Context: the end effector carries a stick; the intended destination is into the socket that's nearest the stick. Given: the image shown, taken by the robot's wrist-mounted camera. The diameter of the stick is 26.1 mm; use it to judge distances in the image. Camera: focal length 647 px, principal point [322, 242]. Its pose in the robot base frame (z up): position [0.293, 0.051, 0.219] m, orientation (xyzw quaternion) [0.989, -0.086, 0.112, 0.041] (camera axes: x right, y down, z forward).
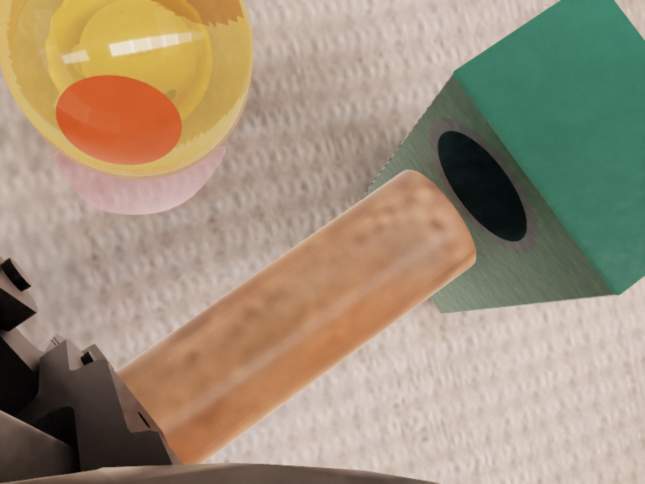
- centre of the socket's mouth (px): [479, 187]
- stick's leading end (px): [439, 216]
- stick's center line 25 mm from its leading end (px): [349, 280]
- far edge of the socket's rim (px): [460, 201]
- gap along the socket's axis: 7.3 mm
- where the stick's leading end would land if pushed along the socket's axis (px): [464, 198]

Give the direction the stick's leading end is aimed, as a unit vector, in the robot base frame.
[0.91, 0.41, 0.02]

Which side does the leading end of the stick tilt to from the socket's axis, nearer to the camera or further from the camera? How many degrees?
1 deg nearer

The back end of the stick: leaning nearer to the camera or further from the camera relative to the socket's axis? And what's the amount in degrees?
1 deg further

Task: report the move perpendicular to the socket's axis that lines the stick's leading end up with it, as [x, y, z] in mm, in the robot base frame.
[-1.1, 2.6, 10.4]

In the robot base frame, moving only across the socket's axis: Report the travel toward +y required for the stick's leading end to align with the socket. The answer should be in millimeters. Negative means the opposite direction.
2.6

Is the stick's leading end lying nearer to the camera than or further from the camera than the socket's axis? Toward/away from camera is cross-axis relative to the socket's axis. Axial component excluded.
further

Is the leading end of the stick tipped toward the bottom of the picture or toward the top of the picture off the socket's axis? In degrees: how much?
0 deg
